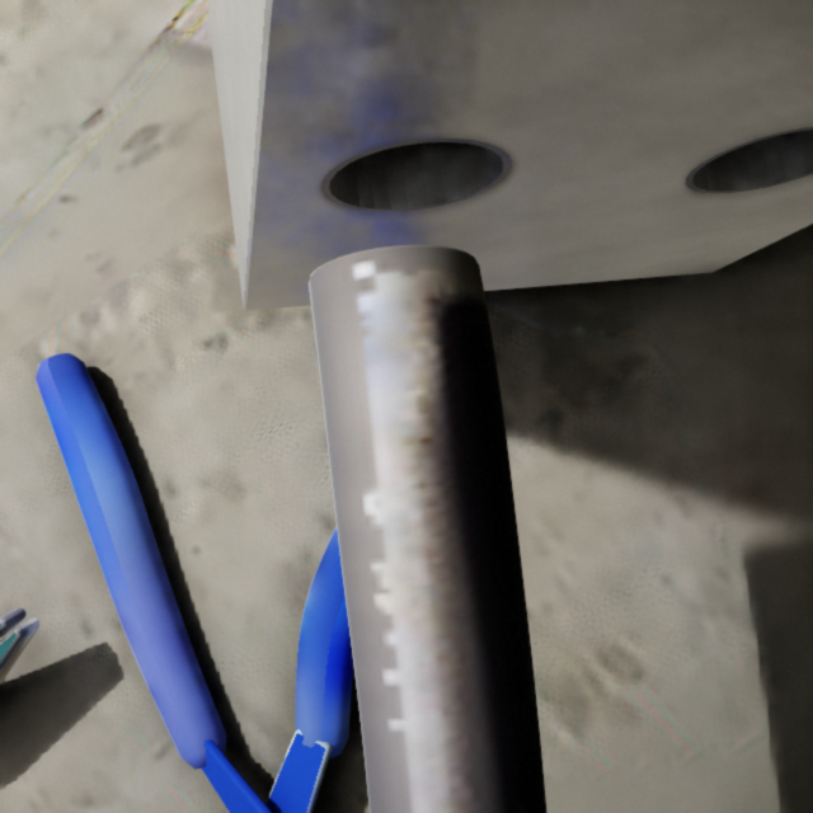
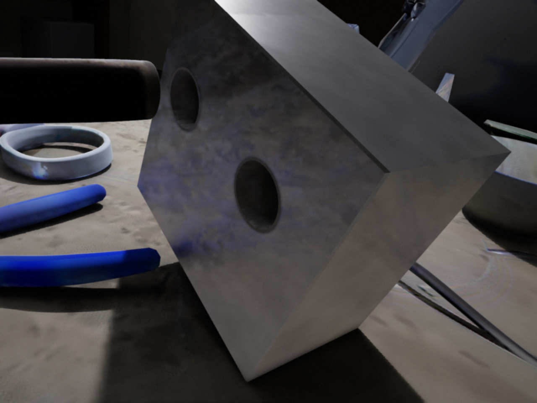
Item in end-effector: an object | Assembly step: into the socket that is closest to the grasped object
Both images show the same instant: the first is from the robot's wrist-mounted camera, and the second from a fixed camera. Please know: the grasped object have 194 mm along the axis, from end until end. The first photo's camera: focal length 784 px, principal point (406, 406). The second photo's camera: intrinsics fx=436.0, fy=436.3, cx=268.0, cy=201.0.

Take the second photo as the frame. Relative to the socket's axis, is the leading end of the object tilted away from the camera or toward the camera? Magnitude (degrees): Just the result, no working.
toward, 1°
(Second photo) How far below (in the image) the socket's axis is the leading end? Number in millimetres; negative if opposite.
-2.8
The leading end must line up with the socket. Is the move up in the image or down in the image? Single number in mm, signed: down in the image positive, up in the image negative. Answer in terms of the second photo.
+2.8
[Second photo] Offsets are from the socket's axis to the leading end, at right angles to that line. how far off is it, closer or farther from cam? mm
farther, 3.2 mm
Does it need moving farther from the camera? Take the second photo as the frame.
No.
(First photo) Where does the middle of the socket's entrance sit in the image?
(416, 179)
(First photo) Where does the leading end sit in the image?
(393, 267)
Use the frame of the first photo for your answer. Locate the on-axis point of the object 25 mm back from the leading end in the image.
(422, 499)
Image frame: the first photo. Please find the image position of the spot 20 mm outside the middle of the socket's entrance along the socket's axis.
(442, 356)
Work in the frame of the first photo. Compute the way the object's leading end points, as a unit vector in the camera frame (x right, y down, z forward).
[-0.13, -0.99, 0.08]
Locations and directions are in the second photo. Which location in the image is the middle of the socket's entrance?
(183, 99)
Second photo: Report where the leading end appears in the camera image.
(150, 90)
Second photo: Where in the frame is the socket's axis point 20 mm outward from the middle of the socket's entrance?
(123, 99)
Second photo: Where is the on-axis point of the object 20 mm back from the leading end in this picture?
(84, 90)
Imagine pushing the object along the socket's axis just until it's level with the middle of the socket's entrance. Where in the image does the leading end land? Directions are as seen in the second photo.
(178, 90)
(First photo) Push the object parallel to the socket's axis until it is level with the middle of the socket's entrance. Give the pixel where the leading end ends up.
(380, 178)
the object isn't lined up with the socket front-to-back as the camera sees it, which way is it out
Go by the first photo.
forward, toward the camera
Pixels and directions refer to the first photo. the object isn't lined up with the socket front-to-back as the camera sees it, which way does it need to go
back, away from the camera
